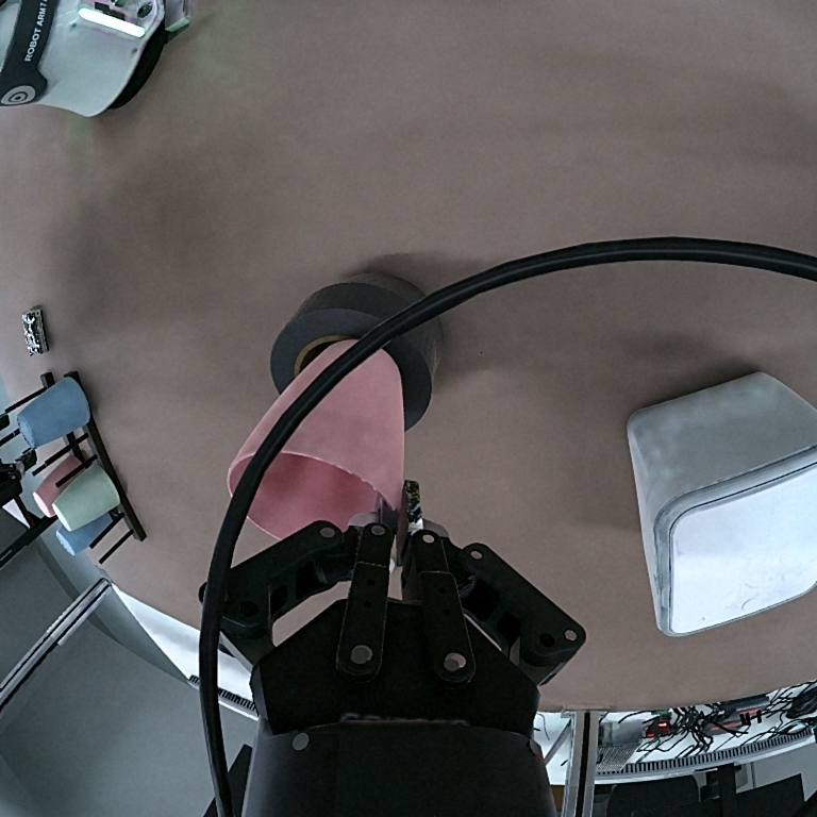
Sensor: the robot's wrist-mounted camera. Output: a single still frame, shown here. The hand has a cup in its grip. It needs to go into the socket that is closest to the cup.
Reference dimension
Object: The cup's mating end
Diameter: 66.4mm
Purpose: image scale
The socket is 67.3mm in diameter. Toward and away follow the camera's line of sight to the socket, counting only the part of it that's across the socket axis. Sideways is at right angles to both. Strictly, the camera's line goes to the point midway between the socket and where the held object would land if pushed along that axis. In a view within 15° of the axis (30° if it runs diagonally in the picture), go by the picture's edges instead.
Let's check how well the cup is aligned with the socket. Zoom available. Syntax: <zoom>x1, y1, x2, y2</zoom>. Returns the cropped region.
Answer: <zoom>190, 250, 510, 570</zoom>
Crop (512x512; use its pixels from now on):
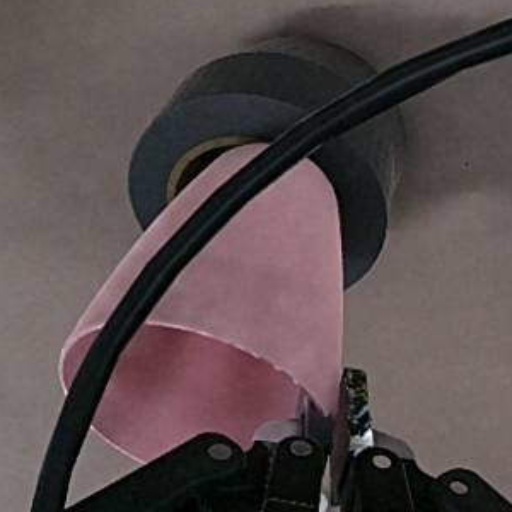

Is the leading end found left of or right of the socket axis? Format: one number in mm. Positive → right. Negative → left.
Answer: 5

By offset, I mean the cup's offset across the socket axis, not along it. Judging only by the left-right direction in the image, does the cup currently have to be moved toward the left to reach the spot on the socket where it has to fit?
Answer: Yes

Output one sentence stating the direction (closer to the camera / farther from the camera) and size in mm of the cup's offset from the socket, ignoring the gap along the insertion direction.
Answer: The cup is 14 mm closer to the camera.

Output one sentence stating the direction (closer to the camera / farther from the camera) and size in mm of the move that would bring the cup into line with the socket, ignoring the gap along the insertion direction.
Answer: Move it 14 mm farther from the camera.

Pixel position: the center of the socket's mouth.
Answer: (252, 213)

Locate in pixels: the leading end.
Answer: (270, 199)

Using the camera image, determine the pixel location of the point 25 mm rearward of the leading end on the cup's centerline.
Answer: (254, 239)

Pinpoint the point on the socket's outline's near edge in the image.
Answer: (275, 151)

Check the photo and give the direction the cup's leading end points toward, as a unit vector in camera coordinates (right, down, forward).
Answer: [0.13, -0.65, 0.75]

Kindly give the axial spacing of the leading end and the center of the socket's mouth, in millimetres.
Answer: 4

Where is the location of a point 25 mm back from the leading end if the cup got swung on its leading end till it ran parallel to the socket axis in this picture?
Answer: (254, 240)

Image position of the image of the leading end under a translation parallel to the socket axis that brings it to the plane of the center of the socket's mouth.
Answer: (272, 193)
